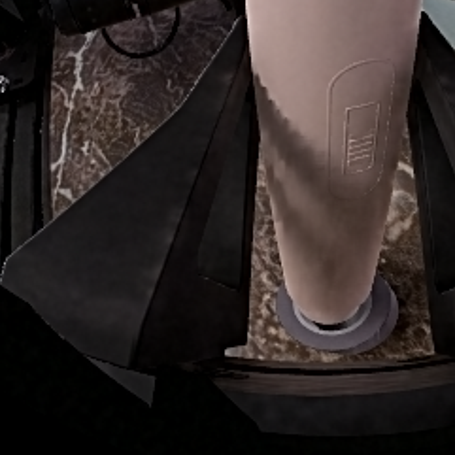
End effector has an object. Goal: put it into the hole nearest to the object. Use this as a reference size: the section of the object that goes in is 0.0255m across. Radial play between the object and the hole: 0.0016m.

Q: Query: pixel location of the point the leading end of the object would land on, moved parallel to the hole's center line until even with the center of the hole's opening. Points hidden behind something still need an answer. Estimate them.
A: (331, 301)
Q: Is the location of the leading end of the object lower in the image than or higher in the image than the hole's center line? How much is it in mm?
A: Lower, 0.2 mm
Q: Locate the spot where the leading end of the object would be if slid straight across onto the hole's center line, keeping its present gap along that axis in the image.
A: (328, 299)
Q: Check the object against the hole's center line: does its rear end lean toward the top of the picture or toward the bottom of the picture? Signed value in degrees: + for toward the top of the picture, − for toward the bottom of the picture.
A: 12
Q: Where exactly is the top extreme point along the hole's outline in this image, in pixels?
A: (331, 272)
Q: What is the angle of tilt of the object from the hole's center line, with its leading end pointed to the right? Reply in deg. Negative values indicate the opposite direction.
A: -12
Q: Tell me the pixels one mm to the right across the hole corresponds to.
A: 2.4
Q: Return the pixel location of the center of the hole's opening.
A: (331, 301)
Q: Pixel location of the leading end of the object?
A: (328, 299)
